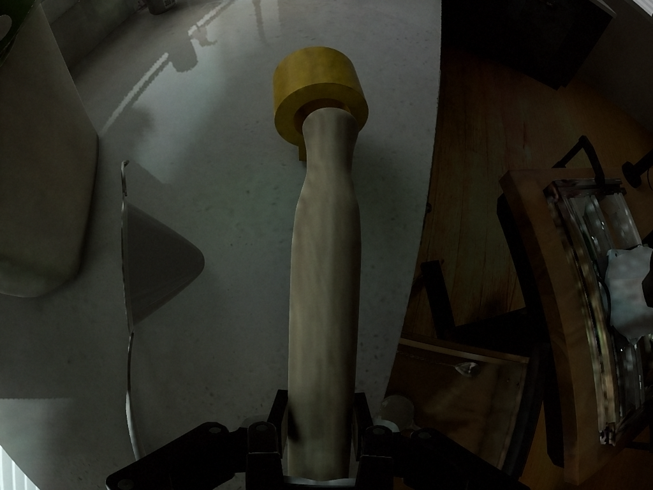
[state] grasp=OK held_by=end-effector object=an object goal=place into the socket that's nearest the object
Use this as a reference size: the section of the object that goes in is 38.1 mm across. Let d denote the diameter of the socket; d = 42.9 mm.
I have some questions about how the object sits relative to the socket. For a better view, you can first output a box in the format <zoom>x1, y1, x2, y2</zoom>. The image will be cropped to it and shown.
<zoom>200, 60, 500, 360</zoom>
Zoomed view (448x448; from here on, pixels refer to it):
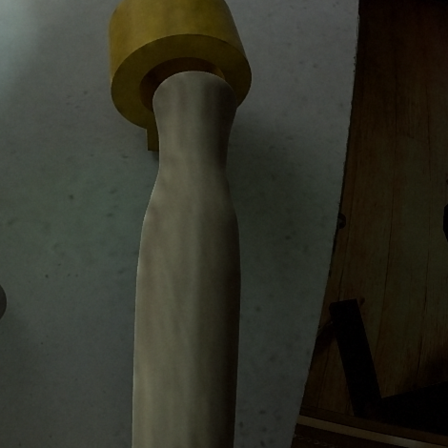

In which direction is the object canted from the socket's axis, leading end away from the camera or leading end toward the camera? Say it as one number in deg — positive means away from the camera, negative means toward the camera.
-3

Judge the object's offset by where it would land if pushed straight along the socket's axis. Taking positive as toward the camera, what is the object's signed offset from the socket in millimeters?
+9.3 mm

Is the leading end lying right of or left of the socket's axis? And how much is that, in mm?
right, 5.6 mm

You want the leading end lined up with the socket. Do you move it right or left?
left

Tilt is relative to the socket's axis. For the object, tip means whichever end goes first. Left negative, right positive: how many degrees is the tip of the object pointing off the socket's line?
10°

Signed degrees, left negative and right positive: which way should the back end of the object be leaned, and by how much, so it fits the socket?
+10°
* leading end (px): (195,93)
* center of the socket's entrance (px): (182,89)
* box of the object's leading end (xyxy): [157, 68, 233, 115]
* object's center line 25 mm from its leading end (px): (193,138)
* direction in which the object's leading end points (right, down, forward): [0.03, -0.96, 0.28]
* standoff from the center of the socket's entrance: 13.6 mm
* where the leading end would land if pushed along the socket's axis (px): (191,74)
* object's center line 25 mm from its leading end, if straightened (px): (204,135)
